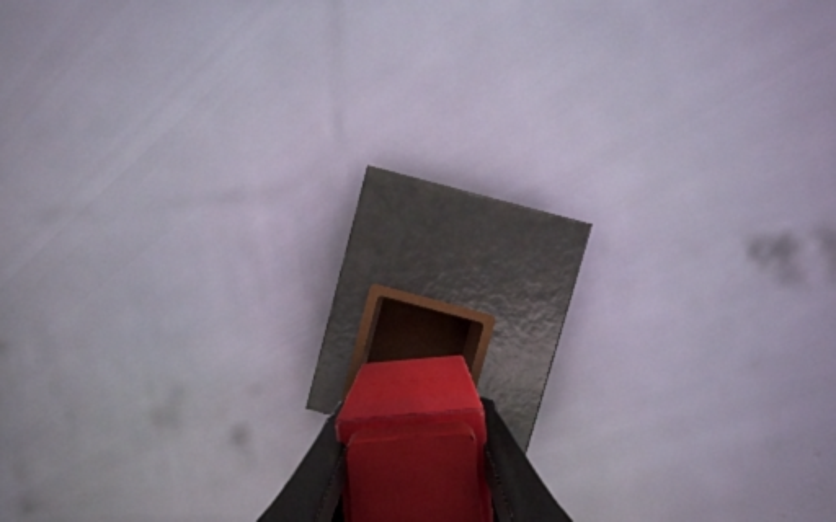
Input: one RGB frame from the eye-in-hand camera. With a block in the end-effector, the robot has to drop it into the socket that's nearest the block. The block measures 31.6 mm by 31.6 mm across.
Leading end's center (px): (416, 409)
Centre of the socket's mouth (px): (417, 361)
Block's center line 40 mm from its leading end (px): (415, 498)
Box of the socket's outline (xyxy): [351, 294, 484, 426]
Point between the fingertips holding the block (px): (415, 414)
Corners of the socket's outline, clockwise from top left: (378, 294), (484, 323), (455, 426), (351, 398)
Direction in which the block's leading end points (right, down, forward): [0.00, -0.05, 1.00]
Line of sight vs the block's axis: 24°
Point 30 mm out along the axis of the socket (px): (414, 400)
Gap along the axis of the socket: 6 mm
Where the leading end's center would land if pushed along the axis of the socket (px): (417, 401)
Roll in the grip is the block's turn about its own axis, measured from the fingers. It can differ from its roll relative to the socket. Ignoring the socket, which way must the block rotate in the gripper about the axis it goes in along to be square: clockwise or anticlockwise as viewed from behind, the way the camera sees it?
clockwise
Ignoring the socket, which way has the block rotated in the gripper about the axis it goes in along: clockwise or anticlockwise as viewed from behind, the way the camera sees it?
anticlockwise
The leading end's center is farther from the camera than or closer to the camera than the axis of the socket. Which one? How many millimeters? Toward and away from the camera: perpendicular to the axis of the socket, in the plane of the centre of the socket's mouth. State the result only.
Farther, 13 mm
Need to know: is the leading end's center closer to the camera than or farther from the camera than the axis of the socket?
Farther
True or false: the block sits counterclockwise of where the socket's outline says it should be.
True.
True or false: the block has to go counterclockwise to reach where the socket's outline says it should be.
False.
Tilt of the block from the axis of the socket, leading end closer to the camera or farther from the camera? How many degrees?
0°
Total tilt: 1°
